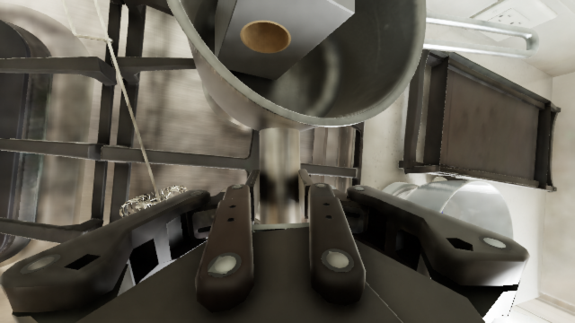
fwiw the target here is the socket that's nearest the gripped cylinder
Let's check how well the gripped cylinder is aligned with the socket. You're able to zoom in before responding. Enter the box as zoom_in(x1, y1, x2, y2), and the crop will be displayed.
zoom_in(150, 0, 440, 290)
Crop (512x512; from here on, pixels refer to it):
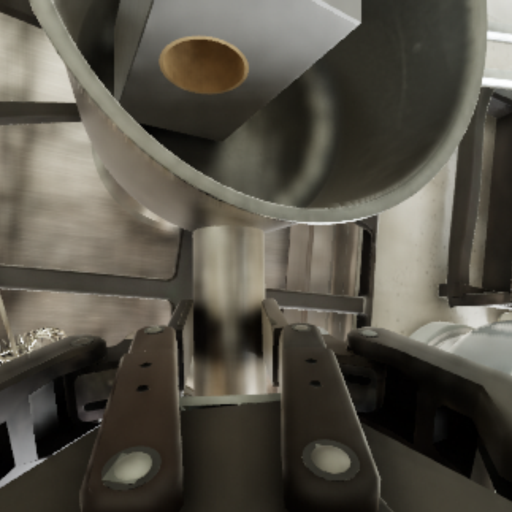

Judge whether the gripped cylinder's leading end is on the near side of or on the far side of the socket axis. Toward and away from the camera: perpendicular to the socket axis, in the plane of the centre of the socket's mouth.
far side

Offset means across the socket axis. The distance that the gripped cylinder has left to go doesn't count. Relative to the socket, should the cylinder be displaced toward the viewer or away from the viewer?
Toward the viewer

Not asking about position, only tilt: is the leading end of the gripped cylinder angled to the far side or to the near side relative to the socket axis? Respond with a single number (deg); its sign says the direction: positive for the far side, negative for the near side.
+3.2

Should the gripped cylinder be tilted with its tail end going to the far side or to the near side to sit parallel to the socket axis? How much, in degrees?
3.2 degrees to the far side
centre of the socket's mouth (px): [204, 68]
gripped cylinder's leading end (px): [228, 233]
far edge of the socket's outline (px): [205, 92]
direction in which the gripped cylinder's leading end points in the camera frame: [-0.01, -1.00, 0.04]
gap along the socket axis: 65.4 mm
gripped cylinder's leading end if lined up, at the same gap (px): [204, 229]
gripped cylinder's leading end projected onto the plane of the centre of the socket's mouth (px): [228, 83]
